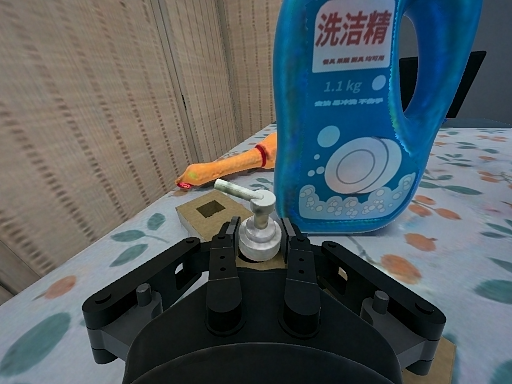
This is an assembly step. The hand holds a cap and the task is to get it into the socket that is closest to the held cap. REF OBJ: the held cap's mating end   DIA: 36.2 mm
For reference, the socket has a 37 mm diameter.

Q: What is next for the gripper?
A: Tilt the cap's upper end 5° left and 8° away from the camera, pivoting on its leading end. Shift the cap 3.5 mm left. Then guide it straight in.

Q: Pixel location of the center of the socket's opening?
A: [255, 245]

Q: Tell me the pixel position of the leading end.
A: [259, 242]

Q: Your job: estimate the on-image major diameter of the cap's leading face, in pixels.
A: 41 px

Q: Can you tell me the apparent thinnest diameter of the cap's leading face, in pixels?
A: 35 px

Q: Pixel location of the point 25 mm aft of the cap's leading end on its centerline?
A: [260, 223]

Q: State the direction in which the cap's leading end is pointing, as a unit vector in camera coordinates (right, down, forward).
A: [-0.04, 0.78, 0.63]

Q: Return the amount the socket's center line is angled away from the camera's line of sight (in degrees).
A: 42°

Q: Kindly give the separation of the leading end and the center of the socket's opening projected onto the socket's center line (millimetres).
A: 3.0 mm

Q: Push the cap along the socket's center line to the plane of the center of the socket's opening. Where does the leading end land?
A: [259, 245]
